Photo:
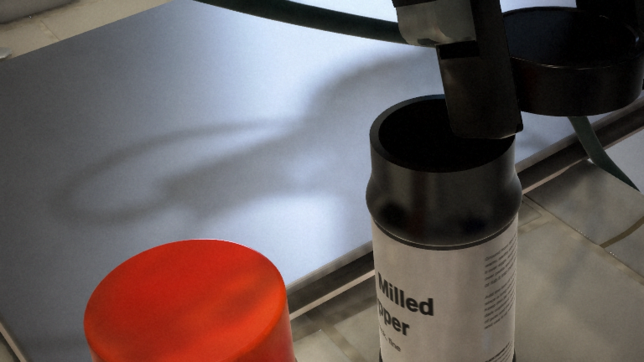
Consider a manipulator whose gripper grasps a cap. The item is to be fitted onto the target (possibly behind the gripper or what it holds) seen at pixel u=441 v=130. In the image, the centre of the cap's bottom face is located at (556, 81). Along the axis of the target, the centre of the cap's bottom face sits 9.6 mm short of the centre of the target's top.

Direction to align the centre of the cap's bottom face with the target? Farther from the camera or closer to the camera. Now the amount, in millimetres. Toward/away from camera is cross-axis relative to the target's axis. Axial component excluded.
Closer, 10.8 mm
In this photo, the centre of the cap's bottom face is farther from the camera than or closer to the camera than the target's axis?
Farther
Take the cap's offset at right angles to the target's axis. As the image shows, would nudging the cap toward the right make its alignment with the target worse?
Yes
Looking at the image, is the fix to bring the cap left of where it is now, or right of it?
The fix is to bring it left.
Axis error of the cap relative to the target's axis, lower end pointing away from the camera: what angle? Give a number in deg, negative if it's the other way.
-6
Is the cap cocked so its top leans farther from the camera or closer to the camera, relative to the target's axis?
Farther
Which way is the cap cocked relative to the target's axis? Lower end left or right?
Left
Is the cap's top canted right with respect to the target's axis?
Yes
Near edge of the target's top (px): (437, 172)
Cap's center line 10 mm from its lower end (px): (559, 47)
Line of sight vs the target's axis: 58°
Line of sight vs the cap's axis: 66°
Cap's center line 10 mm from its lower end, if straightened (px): (558, 48)
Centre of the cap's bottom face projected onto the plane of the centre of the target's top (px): (554, 111)
